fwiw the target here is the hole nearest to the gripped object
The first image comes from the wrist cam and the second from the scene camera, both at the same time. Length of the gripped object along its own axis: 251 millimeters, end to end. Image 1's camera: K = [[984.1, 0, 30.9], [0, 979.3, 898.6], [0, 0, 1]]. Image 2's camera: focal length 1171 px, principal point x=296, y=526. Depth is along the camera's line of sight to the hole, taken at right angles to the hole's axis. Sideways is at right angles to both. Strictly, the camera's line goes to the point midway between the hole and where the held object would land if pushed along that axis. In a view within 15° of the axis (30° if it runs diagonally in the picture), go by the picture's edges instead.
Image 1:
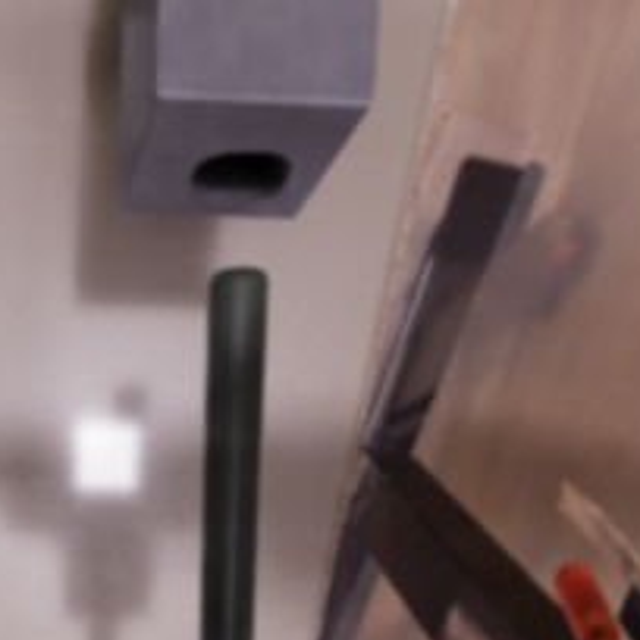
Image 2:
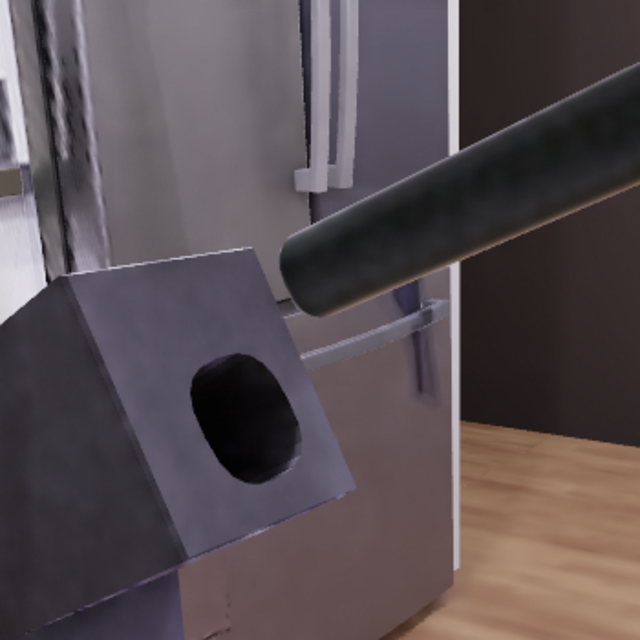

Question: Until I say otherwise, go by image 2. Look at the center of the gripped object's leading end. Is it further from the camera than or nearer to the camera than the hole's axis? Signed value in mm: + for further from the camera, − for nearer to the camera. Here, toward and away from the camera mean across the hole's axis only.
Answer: -0.2

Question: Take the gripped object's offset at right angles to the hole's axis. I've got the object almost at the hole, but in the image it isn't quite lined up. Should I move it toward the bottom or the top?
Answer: bottom

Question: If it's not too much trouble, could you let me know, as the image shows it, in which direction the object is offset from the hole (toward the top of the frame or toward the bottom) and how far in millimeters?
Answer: Toward the top of the frame, 8.3 mm

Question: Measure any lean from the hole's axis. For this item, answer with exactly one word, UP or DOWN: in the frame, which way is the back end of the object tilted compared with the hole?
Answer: DOWN
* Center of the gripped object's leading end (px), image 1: x=237, y=272
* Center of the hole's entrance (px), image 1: x=239, y=178
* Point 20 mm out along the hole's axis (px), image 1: x=233, y=340
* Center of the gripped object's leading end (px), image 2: x=303, y=279
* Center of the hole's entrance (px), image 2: x=248, y=417
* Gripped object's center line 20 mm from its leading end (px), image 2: x=491, y=192
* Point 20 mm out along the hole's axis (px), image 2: x=395, y=336
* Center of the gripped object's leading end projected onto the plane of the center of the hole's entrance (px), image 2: x=202, y=344
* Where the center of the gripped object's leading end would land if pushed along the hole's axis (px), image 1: x=242, y=144

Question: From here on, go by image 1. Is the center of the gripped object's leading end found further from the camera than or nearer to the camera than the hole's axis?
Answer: Nearer

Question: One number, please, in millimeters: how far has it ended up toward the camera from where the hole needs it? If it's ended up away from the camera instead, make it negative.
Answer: +8.3 mm

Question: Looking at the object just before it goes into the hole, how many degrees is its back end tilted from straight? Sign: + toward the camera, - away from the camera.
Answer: -6.5°

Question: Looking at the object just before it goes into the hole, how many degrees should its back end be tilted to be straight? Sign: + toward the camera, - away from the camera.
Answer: +6.5°
